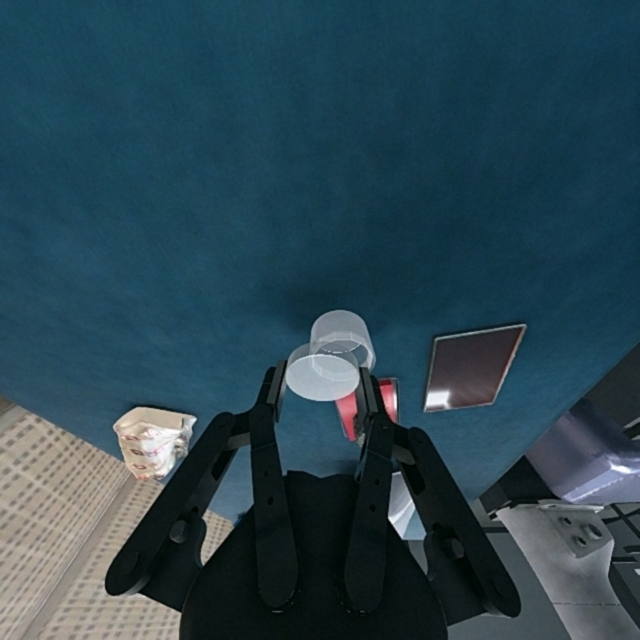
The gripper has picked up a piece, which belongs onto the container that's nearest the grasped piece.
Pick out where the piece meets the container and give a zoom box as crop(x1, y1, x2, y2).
crop(250, 290, 400, 440)
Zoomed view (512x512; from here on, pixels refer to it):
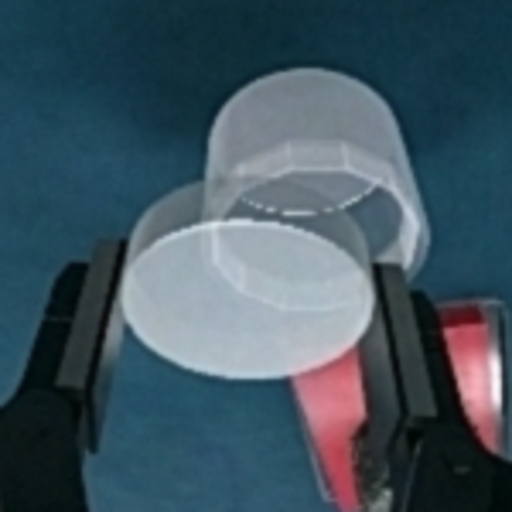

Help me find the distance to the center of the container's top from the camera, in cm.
15.5 cm

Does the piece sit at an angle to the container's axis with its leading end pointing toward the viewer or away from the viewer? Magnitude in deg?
Toward, 1°

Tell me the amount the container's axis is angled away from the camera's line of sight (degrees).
47°

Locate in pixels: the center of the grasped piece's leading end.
(247, 264)

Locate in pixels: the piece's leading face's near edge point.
(239, 175)

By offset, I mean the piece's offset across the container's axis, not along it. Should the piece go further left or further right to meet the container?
right

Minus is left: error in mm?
-15.2 mm

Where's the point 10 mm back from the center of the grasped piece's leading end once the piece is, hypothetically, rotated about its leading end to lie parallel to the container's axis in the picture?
(247, 300)

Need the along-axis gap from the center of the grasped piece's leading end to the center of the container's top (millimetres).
3.1 mm

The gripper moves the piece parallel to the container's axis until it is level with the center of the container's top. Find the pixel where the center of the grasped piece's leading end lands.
(247, 253)

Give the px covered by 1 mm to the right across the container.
4.4

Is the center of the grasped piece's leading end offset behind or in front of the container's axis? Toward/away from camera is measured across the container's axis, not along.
Behind

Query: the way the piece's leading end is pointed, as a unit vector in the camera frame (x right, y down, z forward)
[0.04, -0.59, 0.81]

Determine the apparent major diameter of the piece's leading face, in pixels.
239 px

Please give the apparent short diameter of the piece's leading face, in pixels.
159 px

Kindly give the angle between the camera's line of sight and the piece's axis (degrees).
50°

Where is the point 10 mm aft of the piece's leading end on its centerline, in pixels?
(246, 300)

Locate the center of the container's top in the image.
(313, 244)
